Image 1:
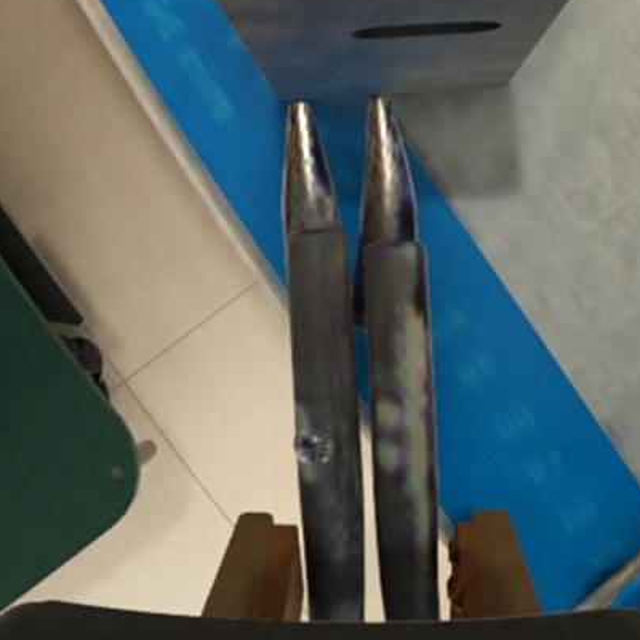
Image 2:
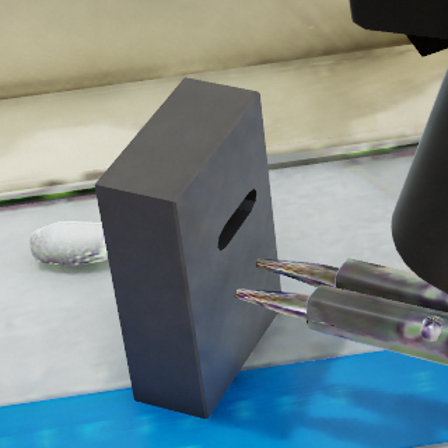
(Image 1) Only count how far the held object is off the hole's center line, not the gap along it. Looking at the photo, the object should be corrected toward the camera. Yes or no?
Yes
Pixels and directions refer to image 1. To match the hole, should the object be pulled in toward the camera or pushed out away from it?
Pulled in
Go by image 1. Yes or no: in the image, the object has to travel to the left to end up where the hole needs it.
No
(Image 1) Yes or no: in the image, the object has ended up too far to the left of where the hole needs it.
Yes
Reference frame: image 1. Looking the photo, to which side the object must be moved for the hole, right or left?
Right
